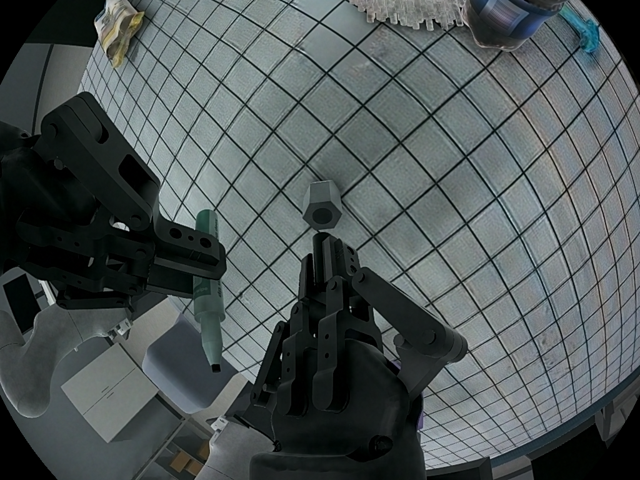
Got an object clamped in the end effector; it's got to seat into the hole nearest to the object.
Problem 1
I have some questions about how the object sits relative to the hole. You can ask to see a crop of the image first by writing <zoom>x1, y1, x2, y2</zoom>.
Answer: <zoom>260, 190, 390, 320</zoom>
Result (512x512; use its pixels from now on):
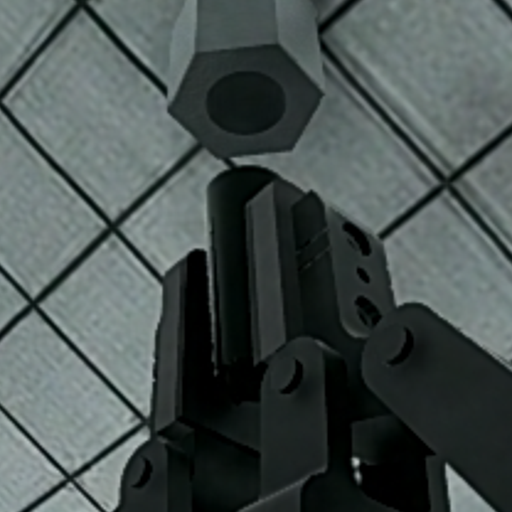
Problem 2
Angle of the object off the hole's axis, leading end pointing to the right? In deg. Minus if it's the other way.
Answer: -1
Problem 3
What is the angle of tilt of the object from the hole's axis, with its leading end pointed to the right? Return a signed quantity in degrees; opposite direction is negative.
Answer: -1
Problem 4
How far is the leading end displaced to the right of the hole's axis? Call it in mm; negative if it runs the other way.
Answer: 0
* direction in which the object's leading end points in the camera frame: [-0.04, -0.69, 0.72]
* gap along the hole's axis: 25 mm
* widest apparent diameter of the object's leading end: 85 px
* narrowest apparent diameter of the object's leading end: 61 px
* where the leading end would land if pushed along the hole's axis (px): [244, 112]
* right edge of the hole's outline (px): [286, 102]
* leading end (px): [246, 195]
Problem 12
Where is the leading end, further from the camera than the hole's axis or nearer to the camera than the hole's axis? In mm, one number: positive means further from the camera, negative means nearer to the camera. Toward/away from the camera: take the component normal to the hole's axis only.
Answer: 2
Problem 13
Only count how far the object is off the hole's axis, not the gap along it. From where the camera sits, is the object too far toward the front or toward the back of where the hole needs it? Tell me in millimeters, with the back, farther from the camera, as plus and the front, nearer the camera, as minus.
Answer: +2 mm
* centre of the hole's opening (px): [245, 103]
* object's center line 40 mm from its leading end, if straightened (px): [252, 370]
